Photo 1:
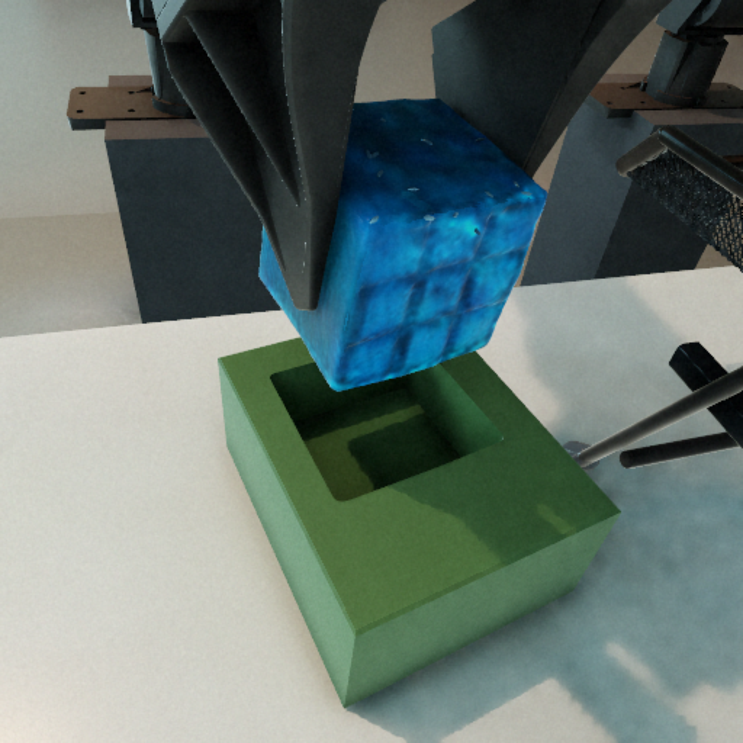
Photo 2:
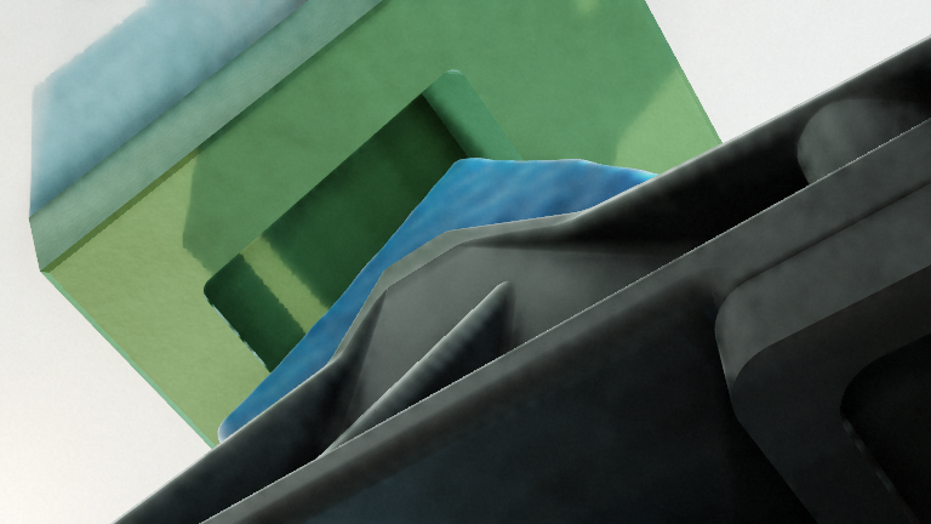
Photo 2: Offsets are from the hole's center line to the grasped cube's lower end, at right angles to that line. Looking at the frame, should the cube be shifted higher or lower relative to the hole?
Higher

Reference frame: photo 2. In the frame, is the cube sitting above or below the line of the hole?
Below

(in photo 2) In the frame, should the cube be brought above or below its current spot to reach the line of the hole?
Above

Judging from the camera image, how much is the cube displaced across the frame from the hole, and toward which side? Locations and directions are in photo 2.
9.8 mm toward the left

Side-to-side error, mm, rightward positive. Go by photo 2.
-9.8 mm

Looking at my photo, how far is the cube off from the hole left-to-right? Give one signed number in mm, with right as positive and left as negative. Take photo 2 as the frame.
-9.8 mm

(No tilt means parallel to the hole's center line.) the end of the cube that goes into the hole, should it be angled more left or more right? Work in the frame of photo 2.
right

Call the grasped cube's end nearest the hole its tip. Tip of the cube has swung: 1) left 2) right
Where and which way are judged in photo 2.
1

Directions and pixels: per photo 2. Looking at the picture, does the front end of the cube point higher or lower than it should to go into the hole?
lower

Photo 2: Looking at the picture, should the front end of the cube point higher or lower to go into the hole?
higher

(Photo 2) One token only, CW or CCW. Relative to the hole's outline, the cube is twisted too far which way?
CCW
